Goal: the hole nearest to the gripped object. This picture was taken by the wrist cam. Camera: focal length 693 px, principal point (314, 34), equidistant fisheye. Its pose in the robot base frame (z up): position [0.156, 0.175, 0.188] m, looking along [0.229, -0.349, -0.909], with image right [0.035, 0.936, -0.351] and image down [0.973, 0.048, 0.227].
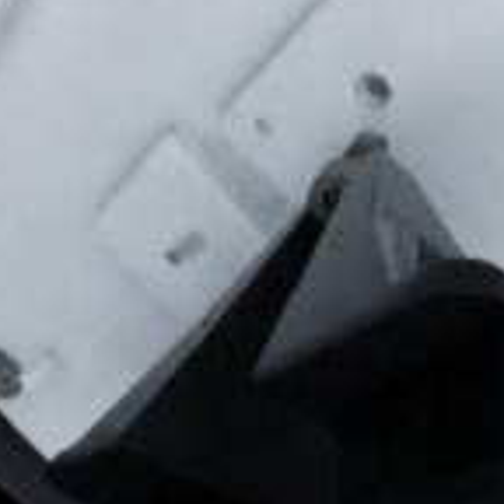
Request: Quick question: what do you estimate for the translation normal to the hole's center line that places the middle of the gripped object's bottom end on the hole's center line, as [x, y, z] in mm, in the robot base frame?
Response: [-9.5, -2.4, 0.0]

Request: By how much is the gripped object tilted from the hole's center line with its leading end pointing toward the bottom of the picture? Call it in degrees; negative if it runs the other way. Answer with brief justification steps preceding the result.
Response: Leading end at (370, 144)
10 mm back along its center line: (360, 163)
If it were straight, that would be at (357, 161)
The difference has a component of 1.2 px toward the bottom of the picture
At about 4.19 px/mm, that's 1.2 / 4.19 = 0.3 mm
Its tail end leans asin(0.3 / 10) = 2° that way, so its leading end points toward the top of the picture
Answer: -2

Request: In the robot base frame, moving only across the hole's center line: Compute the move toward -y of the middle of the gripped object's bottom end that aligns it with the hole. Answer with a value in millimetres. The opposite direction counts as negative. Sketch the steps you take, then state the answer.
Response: Move to the right ≈ -2.8 mm, along [0.04, 1.00, 0.00]
Move toward the bottom of the picture ≈ -9.4 mm, along [1.00, -0.04, 0.00]
y: -2.8 × 1.0 + -9.4 × -0.04 = -2.4 mm
Answer: 2.4

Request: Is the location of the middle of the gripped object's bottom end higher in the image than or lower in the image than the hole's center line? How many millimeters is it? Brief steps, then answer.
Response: Leading end at (370, 144), hole at (371, 92)
Gap along the axis ≈ 9.5 mm
Pushed straight in, it lands at (381, 130)
Its miss has a component of 36.8 px toward the bottom of the picture
Scale that way ≈ 3.91 px/mm
Offset = 36.8 / 3.91 = 9.4 mm
Answer: Lower, 9.4 mm

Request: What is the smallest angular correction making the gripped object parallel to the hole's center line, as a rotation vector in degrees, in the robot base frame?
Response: [4, -2, 0]

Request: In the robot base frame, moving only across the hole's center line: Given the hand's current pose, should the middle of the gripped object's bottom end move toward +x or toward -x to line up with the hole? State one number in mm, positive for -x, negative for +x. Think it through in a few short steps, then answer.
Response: Move to the right ≈ -2.8 mm, along [0.04, 1.00, 0.00]
Move toward the bottom of the picture ≈ -9.4 mm, along [1.00, -0.04, 0.00]
x: -2.8 × 0.04 + -9.4 × 1.0 = -9.5 mm
Answer: 9.5

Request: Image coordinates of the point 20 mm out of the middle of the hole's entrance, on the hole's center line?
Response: (345, 120)

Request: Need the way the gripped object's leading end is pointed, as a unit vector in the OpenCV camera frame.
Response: [0.29, -0.26, 0.92]

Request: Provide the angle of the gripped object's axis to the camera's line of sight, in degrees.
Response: 27 degrees

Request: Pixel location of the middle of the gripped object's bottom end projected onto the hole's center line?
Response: (360, 104)
